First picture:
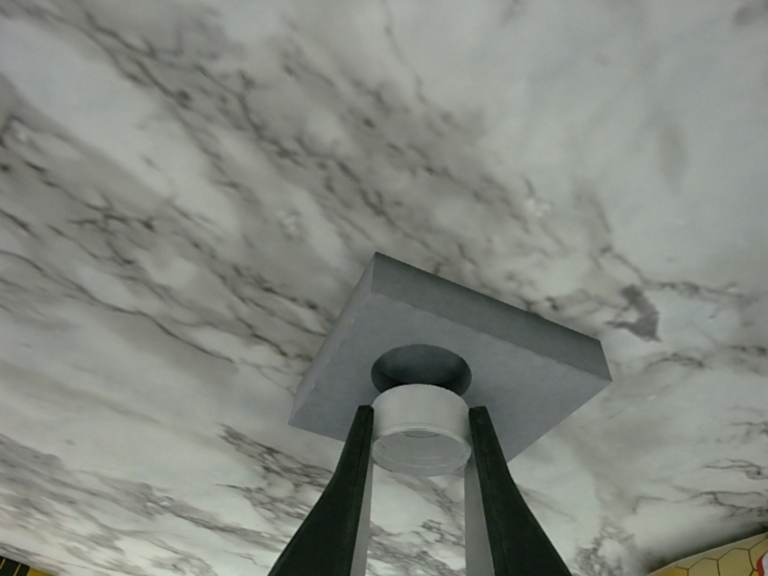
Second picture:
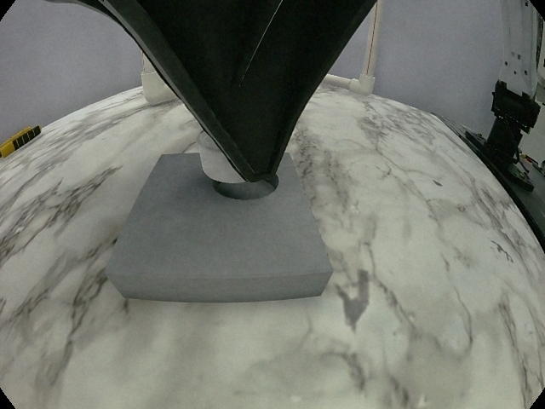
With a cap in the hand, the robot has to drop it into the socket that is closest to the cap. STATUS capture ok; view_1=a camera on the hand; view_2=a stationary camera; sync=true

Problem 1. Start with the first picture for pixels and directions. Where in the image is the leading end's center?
(419, 409)
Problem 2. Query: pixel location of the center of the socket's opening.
(420, 377)
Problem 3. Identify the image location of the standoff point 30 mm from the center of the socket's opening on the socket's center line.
(418, 465)
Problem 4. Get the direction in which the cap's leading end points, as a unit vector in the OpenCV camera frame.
[0.06, -0.73, 0.68]
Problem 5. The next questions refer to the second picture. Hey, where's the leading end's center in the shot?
(236, 164)
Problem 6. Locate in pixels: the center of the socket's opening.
(245, 178)
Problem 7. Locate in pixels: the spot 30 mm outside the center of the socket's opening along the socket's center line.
(246, 117)
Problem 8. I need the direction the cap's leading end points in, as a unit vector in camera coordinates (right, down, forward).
[-0.03, 0.74, 0.67]
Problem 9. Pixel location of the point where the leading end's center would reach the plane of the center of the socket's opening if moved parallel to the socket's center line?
(236, 181)
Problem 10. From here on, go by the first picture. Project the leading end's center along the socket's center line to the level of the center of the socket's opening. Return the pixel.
(420, 385)
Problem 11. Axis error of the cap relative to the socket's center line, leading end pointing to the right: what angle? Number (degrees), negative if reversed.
0
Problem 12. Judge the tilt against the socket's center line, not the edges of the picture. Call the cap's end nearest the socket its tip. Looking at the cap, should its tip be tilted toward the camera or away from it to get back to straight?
away
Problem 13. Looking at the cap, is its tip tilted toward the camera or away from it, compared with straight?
toward
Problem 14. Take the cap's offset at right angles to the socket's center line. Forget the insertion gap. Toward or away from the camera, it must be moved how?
Toward the camera
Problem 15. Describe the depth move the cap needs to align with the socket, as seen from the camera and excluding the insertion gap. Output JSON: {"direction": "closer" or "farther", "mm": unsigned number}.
{"direction": "closer", "mm": 4.3}
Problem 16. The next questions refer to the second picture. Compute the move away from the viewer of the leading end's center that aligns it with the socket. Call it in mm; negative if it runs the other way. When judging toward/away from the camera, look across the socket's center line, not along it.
1.9
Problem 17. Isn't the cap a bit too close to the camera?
Yes
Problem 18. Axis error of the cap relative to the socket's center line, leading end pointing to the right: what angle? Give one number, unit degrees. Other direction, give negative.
3
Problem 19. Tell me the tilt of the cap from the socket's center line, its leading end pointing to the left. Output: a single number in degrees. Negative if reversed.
-3
